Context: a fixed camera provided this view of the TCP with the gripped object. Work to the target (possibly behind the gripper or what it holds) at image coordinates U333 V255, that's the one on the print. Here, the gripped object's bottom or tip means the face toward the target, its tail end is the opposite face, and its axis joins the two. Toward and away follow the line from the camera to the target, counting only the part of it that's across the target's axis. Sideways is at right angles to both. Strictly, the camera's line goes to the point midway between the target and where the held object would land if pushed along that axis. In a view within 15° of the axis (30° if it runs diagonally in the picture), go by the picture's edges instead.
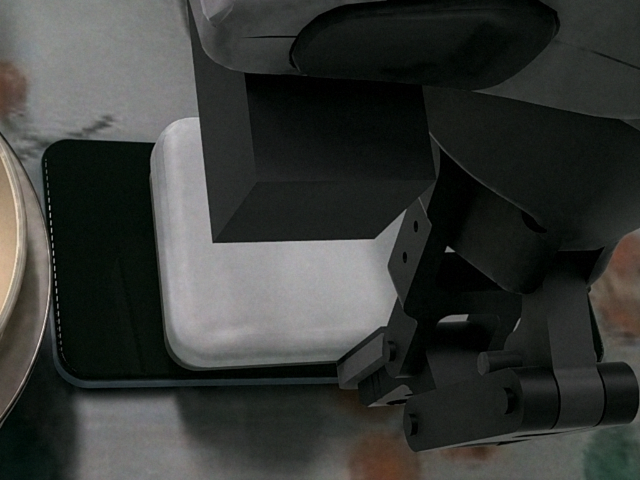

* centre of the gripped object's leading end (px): (347, 254)
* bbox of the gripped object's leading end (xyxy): [147, 151, 539, 372]
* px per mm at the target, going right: 3.5
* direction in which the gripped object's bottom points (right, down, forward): [-0.29, 0.32, 0.90]
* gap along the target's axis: 18 mm
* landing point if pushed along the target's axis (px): (326, 286)
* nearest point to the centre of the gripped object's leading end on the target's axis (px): (355, 222)
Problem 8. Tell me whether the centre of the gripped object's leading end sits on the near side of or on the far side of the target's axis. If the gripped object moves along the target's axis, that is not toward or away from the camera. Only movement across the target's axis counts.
near side
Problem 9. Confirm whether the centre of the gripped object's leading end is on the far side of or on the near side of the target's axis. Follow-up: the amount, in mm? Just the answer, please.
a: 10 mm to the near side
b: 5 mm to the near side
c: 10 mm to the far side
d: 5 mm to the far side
a
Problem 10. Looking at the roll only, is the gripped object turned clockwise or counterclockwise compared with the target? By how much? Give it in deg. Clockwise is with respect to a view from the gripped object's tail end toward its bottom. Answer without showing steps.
1 deg counterclockwise
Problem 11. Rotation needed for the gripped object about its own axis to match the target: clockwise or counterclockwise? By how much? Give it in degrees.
1 deg clockwise
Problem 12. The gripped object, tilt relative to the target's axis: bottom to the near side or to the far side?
far side
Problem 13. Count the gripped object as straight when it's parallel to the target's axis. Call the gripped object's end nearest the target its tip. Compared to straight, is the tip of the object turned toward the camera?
No
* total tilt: 12 deg
